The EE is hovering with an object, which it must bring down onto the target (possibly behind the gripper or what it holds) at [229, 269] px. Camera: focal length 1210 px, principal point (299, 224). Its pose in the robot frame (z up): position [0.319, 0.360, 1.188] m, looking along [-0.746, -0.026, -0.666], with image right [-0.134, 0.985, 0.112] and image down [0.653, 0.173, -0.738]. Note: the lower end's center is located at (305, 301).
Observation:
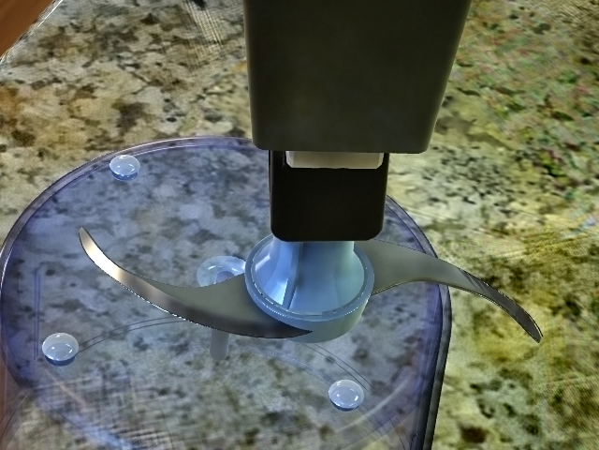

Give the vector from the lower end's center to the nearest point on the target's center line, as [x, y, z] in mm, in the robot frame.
[-25.4, -20.6, 0.0]
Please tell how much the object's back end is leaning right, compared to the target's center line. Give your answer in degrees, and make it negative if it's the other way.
-1
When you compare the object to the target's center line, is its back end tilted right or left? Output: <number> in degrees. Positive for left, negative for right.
+1
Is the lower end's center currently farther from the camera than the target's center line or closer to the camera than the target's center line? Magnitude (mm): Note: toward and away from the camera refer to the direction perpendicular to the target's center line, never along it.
Closer, 26.7 mm
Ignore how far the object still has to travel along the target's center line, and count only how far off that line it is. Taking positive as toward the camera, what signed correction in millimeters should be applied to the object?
-26.7 mm
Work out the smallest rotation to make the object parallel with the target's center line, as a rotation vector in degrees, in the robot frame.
[-1, -1, 0]
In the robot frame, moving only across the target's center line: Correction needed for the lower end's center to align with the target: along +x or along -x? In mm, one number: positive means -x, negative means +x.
+25.4
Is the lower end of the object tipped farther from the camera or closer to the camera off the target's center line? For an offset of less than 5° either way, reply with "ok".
ok
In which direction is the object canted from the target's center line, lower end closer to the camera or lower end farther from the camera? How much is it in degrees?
Farther, 1°
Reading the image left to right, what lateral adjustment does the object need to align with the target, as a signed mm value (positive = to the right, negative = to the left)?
-18.9 mm
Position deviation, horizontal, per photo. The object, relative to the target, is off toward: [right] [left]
Right
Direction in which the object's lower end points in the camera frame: [-0.08, 0.72, 0.68]
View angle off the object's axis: 43°
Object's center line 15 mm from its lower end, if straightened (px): (313, 253)
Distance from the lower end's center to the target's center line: 32.7 mm
